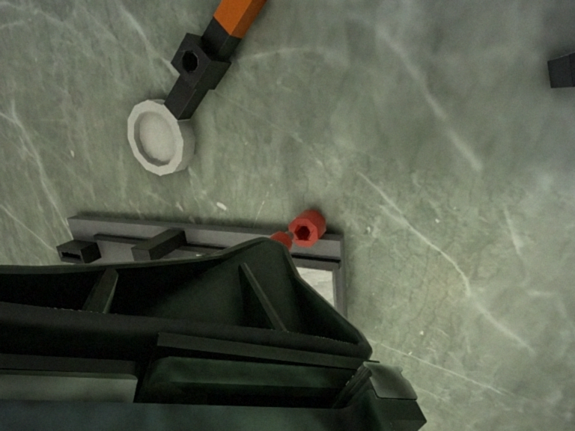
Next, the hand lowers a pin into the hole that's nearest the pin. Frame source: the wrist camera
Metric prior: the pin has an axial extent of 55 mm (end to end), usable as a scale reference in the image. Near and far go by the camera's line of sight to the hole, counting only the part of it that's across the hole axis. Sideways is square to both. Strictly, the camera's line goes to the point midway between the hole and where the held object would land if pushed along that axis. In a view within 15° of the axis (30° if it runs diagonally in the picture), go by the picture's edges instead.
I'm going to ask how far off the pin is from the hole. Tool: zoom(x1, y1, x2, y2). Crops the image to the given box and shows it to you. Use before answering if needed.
zoom(250, 180, 350, 280)
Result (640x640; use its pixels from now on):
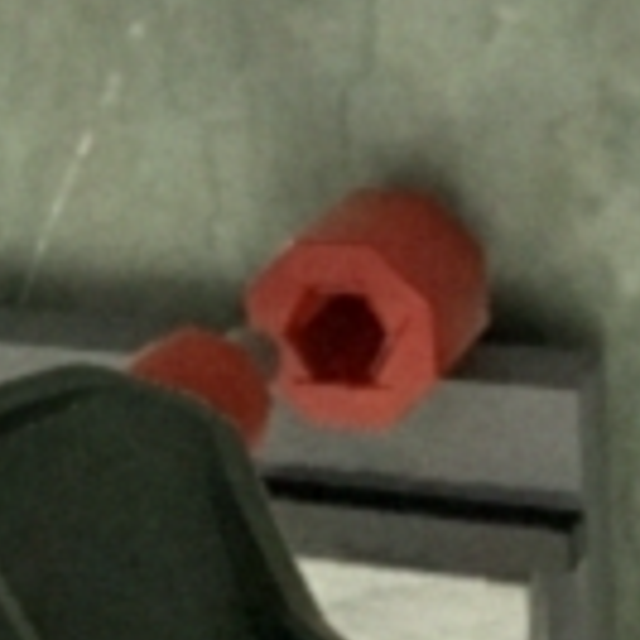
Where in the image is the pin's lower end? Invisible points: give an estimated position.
(262, 349)
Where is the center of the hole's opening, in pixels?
(339, 336)
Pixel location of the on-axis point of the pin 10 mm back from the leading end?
(217, 387)
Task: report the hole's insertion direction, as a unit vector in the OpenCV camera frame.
[0.41, -0.33, 0.85]
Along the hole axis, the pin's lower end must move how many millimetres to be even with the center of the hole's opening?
5.3 mm
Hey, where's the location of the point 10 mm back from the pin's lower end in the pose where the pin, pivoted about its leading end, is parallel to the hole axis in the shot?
(214, 394)
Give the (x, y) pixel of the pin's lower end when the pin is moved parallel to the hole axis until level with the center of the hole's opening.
(286, 327)
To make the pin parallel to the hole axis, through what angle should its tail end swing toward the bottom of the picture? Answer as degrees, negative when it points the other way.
1
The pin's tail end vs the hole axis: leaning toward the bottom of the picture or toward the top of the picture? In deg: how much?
Up, 1°
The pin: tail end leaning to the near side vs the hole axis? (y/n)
Yes
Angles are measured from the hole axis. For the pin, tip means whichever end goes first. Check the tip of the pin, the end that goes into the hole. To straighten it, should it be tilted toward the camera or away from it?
Toward the camera
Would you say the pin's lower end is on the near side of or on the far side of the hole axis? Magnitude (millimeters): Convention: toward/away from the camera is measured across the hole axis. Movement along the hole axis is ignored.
Far side, 3.4 mm
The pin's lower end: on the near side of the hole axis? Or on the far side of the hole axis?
Far side
